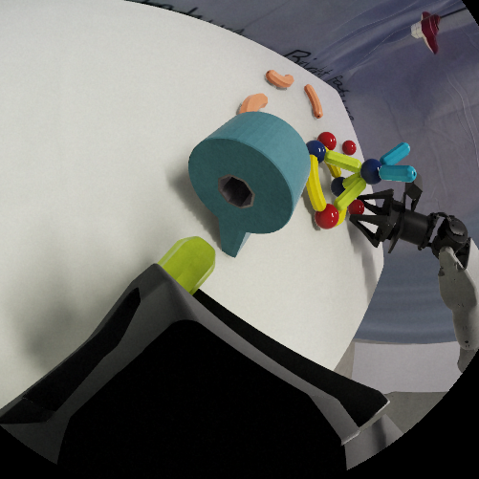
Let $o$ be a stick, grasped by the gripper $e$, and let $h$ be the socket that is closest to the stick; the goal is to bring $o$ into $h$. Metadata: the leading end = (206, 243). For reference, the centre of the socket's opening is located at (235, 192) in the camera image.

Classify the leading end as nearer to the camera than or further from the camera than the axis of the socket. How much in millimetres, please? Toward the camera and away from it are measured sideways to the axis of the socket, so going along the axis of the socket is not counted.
nearer, 8 mm
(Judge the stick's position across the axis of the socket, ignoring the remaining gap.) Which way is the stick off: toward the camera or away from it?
Toward the camera, 8 mm.
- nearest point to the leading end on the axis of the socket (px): (193, 242)
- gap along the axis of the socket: 38 mm
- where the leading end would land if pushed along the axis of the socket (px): (247, 189)
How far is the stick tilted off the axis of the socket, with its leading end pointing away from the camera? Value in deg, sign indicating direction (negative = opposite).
-15
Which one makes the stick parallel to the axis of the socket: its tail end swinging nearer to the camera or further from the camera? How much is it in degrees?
nearer, 15 degrees
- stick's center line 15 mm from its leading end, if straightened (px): (184, 270)
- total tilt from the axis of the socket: 15 degrees
